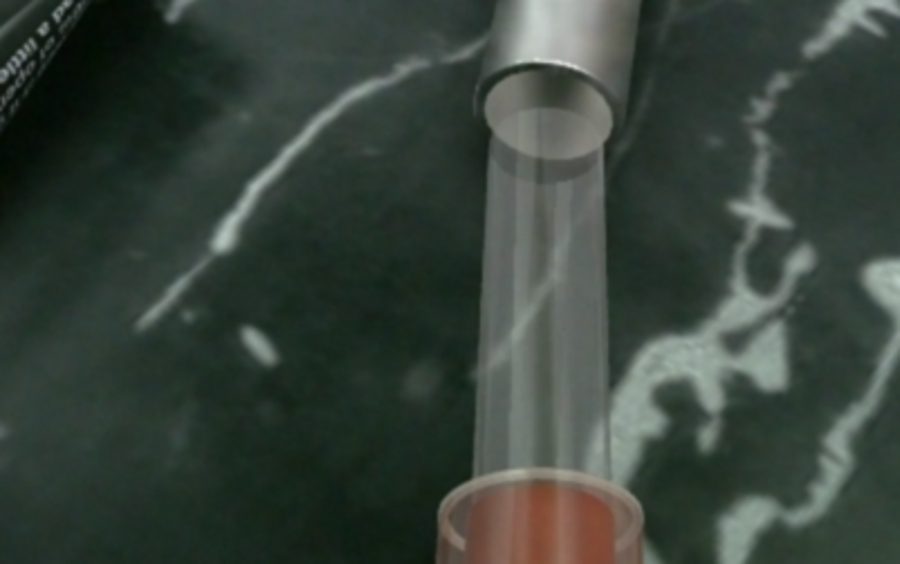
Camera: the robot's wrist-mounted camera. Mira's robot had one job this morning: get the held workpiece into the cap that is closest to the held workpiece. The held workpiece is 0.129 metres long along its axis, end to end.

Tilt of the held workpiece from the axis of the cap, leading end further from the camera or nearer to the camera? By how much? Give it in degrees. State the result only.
1° further
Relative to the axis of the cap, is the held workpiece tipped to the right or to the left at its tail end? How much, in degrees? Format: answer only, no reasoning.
7° right
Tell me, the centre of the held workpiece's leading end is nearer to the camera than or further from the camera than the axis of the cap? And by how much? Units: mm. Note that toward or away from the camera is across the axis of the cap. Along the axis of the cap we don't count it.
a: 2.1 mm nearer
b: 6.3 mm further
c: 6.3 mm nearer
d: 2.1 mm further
d
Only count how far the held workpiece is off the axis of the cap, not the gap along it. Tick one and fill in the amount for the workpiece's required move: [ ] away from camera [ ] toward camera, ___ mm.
Toward camera, 2.1 mm
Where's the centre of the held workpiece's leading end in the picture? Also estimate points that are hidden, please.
(546, 146)
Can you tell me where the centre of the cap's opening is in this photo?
(548, 116)
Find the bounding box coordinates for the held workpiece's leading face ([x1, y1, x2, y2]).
[489, 107, 602, 183]
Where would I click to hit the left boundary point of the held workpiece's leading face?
(489, 141)
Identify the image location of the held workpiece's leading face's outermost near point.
(553, 107)
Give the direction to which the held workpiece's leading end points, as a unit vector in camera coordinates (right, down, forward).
[0.00, -0.75, 0.66]
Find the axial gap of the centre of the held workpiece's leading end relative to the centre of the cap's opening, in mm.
1.8
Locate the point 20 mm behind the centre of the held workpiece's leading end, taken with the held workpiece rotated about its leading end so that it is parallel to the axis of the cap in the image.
(512, 326)
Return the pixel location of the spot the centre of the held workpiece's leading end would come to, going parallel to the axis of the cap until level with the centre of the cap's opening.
(548, 131)
